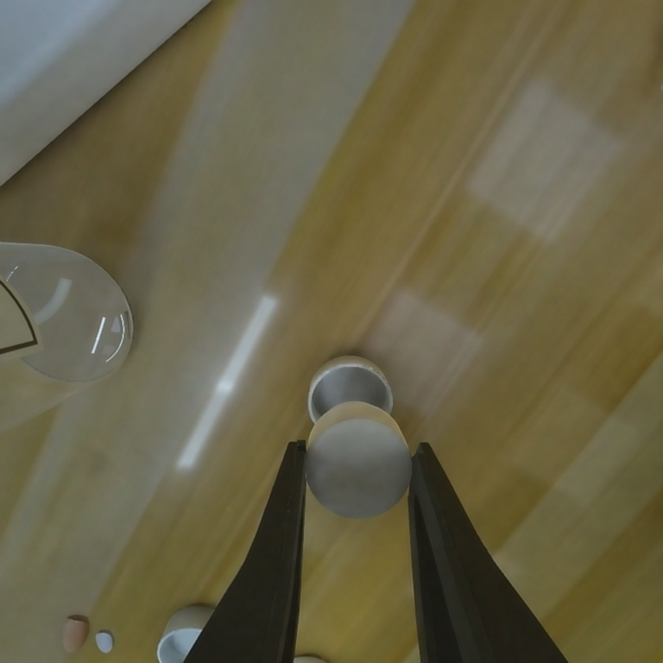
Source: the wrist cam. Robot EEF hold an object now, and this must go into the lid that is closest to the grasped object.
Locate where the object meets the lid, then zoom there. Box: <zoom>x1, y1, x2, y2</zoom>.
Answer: <zoom>260, 300, 490, 530</zoom>
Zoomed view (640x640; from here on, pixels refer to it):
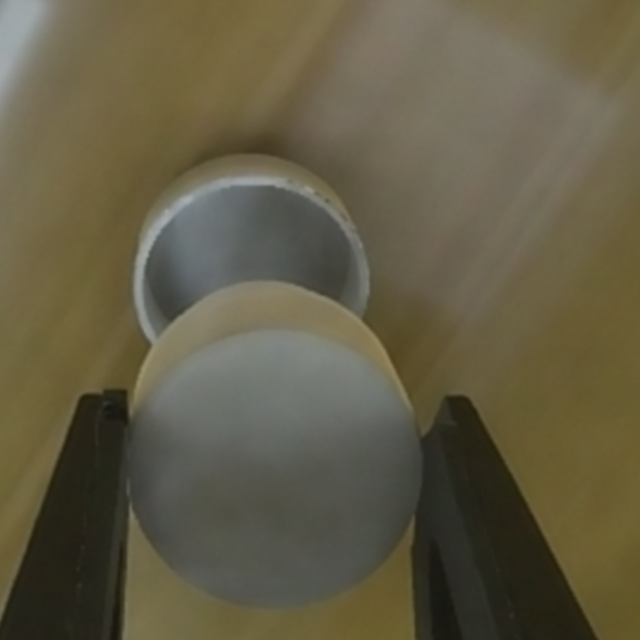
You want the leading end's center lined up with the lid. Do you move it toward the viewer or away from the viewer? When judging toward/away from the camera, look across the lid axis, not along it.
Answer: toward
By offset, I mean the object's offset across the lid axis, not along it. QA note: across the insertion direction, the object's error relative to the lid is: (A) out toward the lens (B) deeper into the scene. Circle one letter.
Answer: B
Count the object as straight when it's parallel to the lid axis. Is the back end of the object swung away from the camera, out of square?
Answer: No
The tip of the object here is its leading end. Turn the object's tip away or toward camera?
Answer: toward
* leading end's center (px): [262, 383]
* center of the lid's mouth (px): [251, 288]
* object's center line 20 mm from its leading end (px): [272, 456]
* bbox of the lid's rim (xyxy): [143, 184, 359, 385]
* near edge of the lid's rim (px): [237, 184]
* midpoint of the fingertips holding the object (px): [273, 426]
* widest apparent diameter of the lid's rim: 217 px
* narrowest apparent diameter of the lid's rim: 200 px
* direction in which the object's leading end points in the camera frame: [0.01, -0.12, 0.99]
